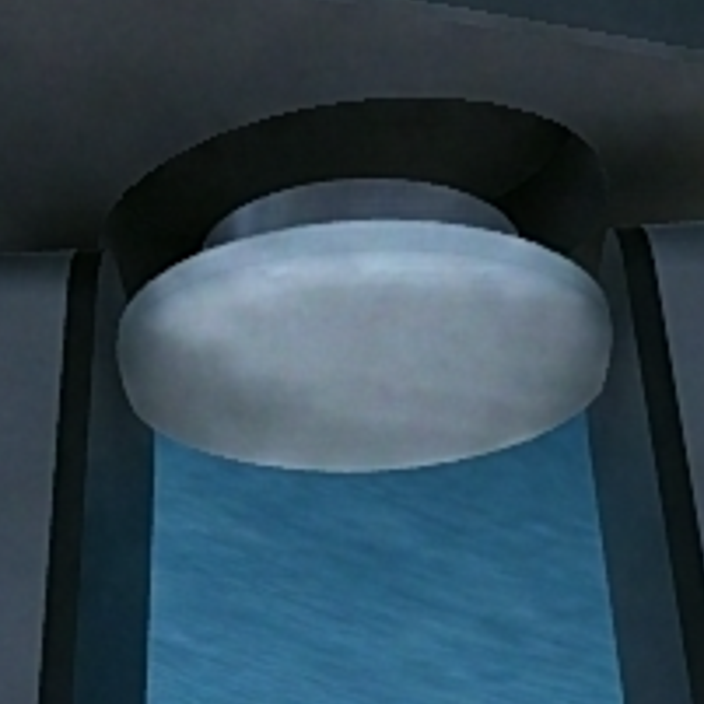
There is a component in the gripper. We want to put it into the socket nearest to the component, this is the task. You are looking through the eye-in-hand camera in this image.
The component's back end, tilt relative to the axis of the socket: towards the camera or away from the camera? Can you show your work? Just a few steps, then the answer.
If it were straight, the component would be seen about 64° from end-on
It's seen about 63° from end-on
Its back end leans 64 - 63 = 1° towards the camera, so its leading end points away from the camera
Answer: towards
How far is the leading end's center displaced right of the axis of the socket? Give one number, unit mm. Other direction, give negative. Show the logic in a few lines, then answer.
Leading end at (359, 258), socket at (354, 233)
Gap along the axis ≈ 1.7 mm
Pushed straight in, it lands at (356, 233)
Its miss has a component of 1.6 px right
Scale that way ≈ 16.5 px/mm
Offset = 1.6 / 16.5 = 0.1 mm
Answer: 0.1
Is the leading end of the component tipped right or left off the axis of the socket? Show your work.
Leading end at (359, 258)
10 mm back along its center line: (366, 412)
If it were straight, that would be at (382, 412)
The difference has a component of 15.8 px left
At about 17.35 px/mm, that's 15.8 / 17.35 = 0.9 mm
Its back end leans asin(0.9 / 10) = 5° that way, so its leading end points right
Answer: right
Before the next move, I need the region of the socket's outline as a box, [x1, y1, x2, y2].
[99, 97, 606, 337]
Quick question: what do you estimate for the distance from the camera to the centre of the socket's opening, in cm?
10.2 cm
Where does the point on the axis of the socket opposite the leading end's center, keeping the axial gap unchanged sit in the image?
(358, 257)
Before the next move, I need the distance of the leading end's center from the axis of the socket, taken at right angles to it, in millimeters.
0.1 mm
